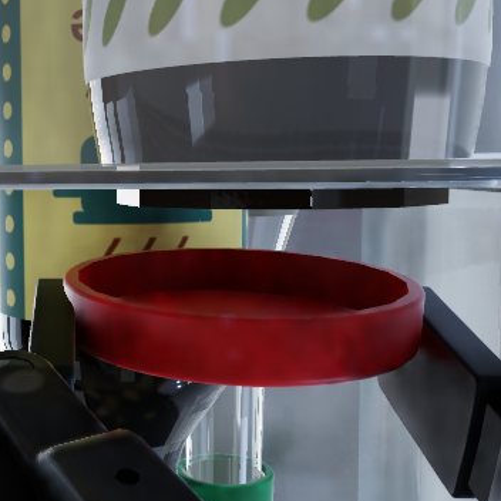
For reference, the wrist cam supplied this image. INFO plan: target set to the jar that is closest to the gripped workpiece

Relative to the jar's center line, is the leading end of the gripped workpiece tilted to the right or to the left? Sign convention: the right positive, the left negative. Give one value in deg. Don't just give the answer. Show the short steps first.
Leading end at [237, 276]
10 mm back along its center line: [235, 328]
If it were straight, that would be at [236, 329]
The difference has a component of 1.1 px to the left
At about 5.5 px/mm, that's 1.1 / 5.5 = 0.2 mm
Its back end leans asin(0.2 / 10) = 1° that way, so its leading end points to the right
So: 1
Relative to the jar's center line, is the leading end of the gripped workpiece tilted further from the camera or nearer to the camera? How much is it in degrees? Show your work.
Leading end at [237, 276]
10 mm back along its center line: [235, 328]
If it were straight, that would be at [236, 329]
The difference has a component of 0.7 px further from the camera
At about 1.0 px/mm, that's 0.7 / 1.0 = 0.7 mm
Its back end leans asin(0.7 / 10) = 4° that way, so its leading end points nearer to the camera
So: 4 degrees nearer
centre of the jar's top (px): [277, 203]
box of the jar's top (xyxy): [118, 197, 446, 211]
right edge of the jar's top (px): [448, 204]
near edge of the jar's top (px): [281, 211]
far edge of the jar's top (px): [274, 197]
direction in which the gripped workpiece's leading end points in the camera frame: [0.00, -0.99, -0.16]
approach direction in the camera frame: [0.00, -1.00, -0.08]
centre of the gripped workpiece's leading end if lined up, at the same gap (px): [275, 277]
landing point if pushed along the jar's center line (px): [238, 202]
